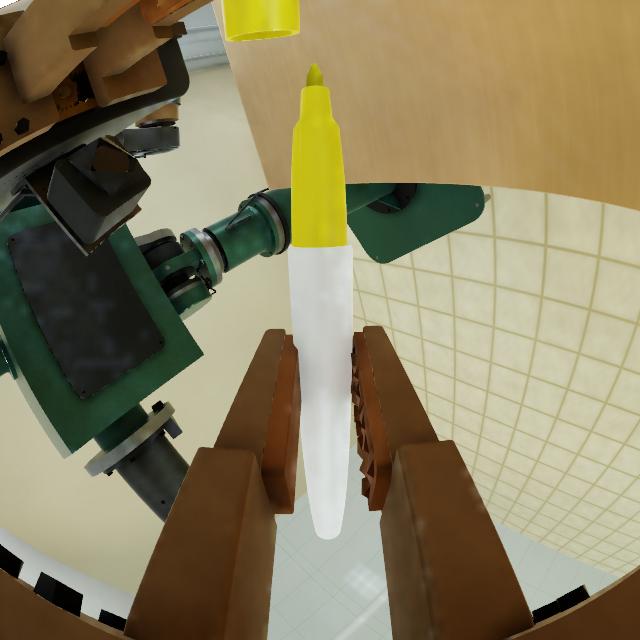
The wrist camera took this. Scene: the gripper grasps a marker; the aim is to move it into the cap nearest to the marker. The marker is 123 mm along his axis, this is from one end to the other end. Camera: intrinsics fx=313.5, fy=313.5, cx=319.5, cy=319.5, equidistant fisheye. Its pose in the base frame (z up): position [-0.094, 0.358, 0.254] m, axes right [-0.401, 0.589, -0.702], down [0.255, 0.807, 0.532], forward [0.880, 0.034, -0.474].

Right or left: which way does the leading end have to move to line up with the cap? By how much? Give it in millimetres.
9.0 mm left

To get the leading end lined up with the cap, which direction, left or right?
left

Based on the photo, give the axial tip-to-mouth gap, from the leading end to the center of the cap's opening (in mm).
6.5

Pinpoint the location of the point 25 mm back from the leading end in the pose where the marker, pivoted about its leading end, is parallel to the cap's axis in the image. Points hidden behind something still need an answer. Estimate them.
[318, 179]

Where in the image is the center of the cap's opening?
[262, 35]

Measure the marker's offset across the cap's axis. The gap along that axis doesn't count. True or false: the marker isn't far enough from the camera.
False

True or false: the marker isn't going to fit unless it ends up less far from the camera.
True

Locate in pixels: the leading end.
[314, 64]

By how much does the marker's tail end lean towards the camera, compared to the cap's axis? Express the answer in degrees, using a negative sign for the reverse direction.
26

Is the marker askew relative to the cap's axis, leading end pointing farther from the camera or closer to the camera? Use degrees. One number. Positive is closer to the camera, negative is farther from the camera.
-26

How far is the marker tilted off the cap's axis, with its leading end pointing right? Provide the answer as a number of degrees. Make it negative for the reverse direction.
2

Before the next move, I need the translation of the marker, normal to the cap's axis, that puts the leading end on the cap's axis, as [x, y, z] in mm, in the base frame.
[2.3, -3.1, 8.5]

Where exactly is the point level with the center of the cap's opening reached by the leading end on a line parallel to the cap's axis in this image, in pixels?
[312, 33]

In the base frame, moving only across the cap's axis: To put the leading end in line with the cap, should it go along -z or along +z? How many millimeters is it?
8.5 mm +z

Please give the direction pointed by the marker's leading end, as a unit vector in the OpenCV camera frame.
[-0.03, -0.94, -0.33]
